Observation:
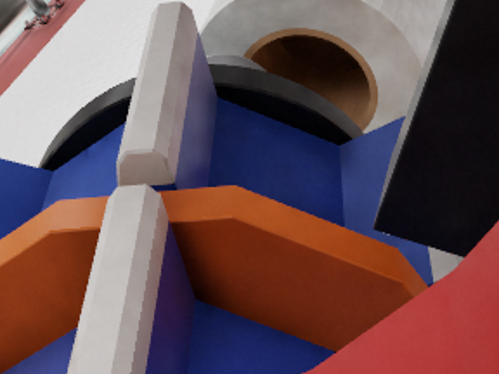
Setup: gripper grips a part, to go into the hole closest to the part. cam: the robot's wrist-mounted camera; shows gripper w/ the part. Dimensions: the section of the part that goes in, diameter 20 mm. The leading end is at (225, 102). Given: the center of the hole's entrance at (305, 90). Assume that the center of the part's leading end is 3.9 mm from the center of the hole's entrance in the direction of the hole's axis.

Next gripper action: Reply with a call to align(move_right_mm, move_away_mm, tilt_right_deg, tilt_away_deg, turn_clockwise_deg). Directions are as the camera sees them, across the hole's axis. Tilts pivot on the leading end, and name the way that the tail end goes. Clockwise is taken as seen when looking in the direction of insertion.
align(11.4, -5.0, -8, 12, 0)
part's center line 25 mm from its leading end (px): (217, 178)
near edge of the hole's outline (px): (327, 40)
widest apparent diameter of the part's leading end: 113 px
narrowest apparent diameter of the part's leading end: 101 px
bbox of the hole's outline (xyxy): [243, 34, 369, 143]
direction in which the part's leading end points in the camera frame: [0.08, -0.55, 0.83]
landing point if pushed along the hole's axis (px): (230, 88)
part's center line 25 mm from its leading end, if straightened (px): (183, 198)
